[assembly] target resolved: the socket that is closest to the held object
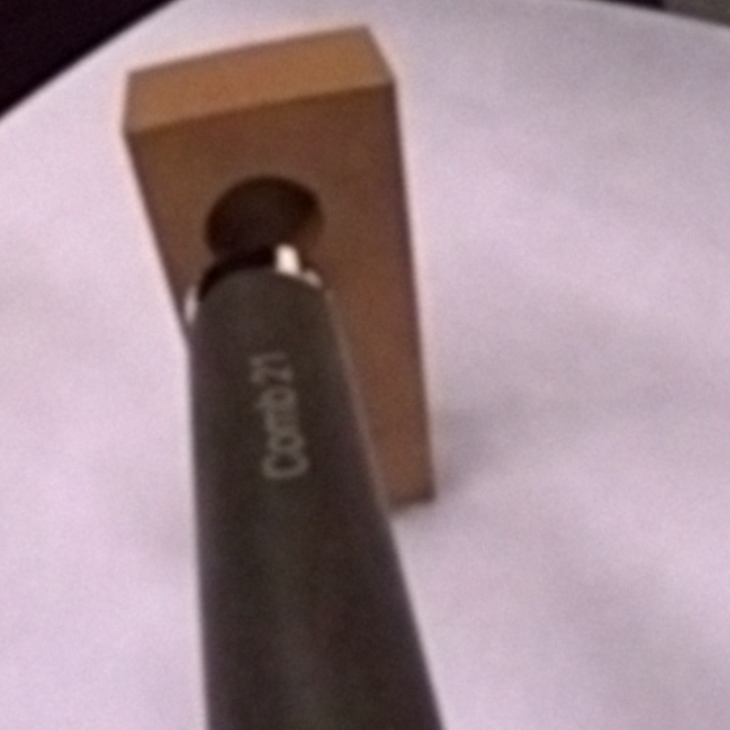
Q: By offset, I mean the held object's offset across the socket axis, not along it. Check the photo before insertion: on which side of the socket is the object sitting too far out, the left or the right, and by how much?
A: The left, 2.5 mm

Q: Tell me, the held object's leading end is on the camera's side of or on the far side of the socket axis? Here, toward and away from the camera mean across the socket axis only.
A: Camera's side

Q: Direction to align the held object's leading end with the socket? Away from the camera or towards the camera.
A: Away

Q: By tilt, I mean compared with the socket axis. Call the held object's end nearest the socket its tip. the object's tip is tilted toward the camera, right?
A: no

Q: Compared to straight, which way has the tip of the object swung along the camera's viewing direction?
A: Away from the camera

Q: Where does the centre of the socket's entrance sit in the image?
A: (264, 227)

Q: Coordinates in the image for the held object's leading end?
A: (257, 301)

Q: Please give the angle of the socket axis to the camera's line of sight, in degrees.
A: 29°

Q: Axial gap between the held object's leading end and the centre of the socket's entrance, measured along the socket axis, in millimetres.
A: 33.6 mm

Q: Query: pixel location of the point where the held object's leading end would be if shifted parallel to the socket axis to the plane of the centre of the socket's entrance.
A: (243, 192)
